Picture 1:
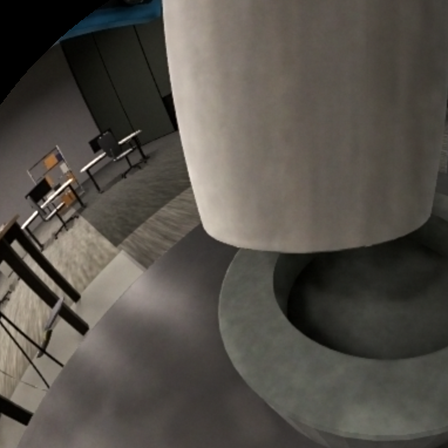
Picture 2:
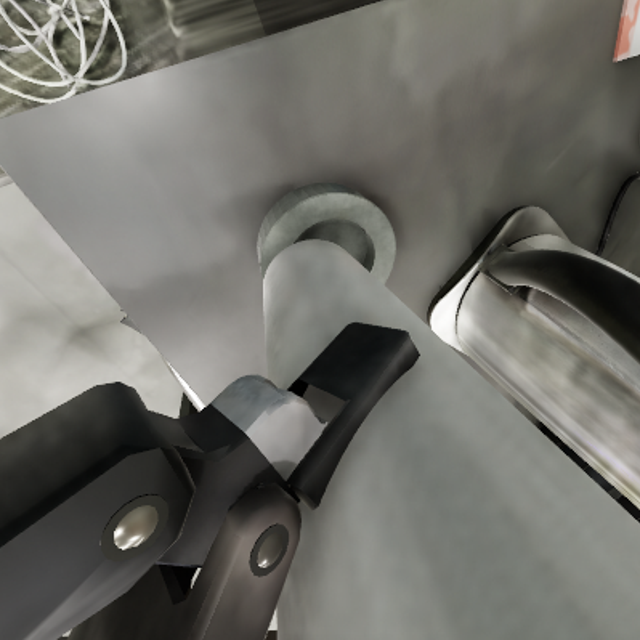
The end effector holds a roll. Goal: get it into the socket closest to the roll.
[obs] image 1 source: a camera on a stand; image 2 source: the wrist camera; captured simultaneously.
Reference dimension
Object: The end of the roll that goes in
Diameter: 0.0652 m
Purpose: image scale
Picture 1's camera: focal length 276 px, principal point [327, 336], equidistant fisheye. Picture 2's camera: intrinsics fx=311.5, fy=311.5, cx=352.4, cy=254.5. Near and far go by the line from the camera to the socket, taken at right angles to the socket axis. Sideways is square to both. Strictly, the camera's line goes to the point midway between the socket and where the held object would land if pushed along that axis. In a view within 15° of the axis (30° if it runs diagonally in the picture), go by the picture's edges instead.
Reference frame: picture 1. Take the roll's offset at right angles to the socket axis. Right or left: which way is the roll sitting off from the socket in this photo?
left
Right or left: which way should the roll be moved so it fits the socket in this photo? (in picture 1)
right
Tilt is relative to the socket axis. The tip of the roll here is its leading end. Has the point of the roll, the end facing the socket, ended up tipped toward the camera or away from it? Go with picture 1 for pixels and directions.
Toward the camera
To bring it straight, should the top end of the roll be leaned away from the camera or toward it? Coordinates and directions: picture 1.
Lean it 8 degrees toward the camera.
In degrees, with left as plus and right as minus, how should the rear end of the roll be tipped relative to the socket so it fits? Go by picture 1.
+7°
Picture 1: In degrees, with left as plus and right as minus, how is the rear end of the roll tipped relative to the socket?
-7°
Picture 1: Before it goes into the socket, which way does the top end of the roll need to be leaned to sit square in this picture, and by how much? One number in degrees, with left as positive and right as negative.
7°
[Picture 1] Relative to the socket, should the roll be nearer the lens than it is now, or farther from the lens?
Nearer
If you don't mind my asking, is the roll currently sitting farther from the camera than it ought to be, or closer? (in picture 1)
farther
